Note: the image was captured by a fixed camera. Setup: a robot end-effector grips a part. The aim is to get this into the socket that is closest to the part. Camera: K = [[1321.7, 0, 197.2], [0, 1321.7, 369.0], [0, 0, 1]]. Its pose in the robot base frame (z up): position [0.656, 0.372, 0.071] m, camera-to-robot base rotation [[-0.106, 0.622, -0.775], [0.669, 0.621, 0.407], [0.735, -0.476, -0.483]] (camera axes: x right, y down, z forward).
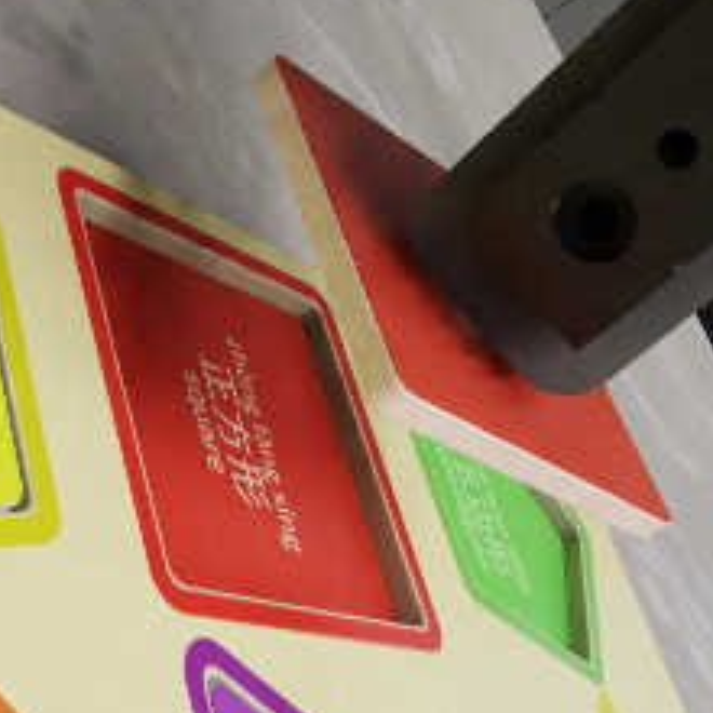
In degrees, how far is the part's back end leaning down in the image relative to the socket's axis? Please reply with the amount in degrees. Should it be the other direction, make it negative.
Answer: -6

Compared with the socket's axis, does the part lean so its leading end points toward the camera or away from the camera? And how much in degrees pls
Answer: 0°
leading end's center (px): (448, 307)
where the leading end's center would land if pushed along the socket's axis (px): (258, 421)

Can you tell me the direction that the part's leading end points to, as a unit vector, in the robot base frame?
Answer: [0.05, 0.10, -0.99]
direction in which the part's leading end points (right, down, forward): [-0.67, 0.57, 0.48]
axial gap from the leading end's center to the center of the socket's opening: 24.1 mm

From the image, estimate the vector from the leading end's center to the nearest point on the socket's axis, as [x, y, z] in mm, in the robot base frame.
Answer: [-0.7, 0.0, 0.0]

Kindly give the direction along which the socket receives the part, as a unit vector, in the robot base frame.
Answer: [0.00, 0.00, -1.00]
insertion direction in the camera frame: [-0.74, 0.48, 0.48]

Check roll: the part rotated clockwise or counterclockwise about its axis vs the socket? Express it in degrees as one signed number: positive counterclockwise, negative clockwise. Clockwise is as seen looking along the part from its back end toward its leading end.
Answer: -8

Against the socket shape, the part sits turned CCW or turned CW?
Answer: CW
